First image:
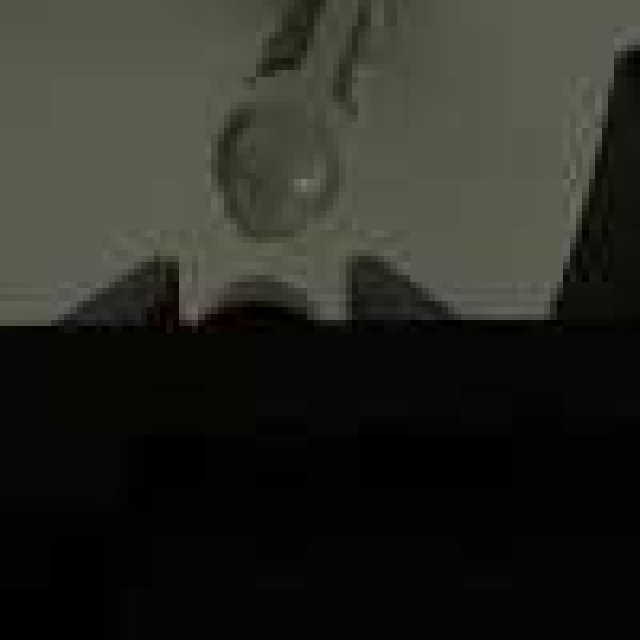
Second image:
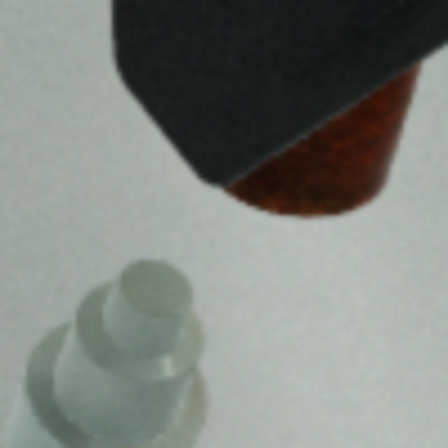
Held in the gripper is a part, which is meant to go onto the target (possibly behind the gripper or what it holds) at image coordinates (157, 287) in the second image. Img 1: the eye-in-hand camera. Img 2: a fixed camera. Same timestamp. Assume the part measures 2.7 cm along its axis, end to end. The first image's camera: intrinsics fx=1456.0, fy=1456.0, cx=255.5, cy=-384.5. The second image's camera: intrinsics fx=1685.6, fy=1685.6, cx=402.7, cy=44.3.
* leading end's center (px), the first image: (263, 350)
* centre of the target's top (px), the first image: (260, 216)
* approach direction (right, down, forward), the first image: [0.13, -0.02, 0.99]
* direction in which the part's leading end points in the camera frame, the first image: [0.07, 0.21, 0.98]
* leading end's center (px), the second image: (296, 162)
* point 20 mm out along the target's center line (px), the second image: (220, 127)
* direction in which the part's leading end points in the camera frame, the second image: [-0.16, 0.84, 0.51]
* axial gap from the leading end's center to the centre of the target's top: 0.0186 m
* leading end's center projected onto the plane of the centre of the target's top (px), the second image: (232, 307)
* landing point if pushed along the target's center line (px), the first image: (283, 268)
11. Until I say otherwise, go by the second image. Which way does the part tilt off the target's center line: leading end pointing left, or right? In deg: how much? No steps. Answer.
right, 12°
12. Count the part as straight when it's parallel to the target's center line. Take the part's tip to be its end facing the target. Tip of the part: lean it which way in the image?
Left
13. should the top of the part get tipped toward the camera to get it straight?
yes
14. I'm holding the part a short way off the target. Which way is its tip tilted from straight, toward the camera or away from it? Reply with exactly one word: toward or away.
toward
